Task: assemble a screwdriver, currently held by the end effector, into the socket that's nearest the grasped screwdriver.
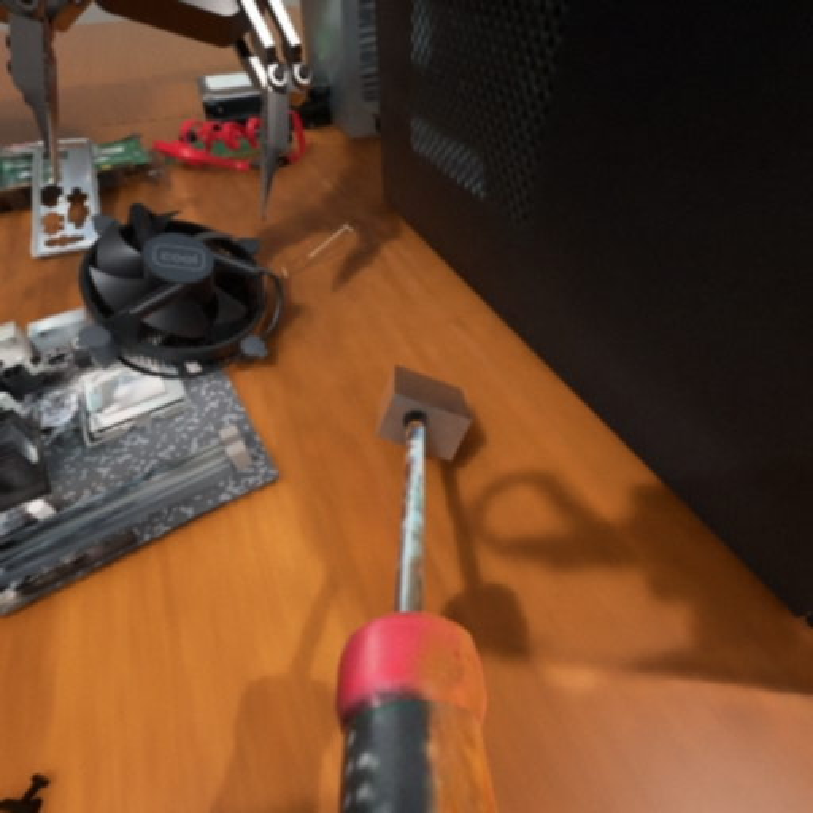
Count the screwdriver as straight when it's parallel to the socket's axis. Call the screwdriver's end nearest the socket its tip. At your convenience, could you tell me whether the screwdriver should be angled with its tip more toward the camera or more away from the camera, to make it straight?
Away
